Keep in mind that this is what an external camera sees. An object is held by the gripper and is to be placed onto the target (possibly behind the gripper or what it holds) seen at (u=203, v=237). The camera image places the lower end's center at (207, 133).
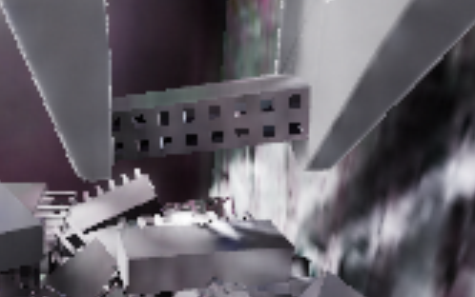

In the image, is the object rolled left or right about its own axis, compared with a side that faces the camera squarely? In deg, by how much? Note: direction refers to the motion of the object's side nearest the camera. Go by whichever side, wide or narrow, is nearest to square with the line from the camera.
3° left
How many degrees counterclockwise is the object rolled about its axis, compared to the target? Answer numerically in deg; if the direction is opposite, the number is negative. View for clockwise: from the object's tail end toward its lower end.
-18
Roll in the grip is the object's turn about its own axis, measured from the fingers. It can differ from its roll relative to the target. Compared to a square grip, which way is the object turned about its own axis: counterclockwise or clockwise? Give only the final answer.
clockwise
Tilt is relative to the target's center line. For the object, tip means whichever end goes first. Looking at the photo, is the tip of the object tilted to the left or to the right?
To the right.
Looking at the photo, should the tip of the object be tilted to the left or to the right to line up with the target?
To the left.
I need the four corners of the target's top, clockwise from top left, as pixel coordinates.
(116, 228), (269, 218), (296, 247), (126, 259)
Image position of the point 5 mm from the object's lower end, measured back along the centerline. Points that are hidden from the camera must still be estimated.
(203, 87)
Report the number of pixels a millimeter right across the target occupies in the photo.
8.0
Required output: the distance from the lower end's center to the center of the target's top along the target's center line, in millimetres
12.9
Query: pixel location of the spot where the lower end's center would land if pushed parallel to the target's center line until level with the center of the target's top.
(199, 237)
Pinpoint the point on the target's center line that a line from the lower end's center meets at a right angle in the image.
(211, 133)
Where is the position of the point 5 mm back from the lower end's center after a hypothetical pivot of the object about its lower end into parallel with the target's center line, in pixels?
(210, 87)
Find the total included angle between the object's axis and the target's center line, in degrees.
9
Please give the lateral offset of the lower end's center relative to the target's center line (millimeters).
0.5
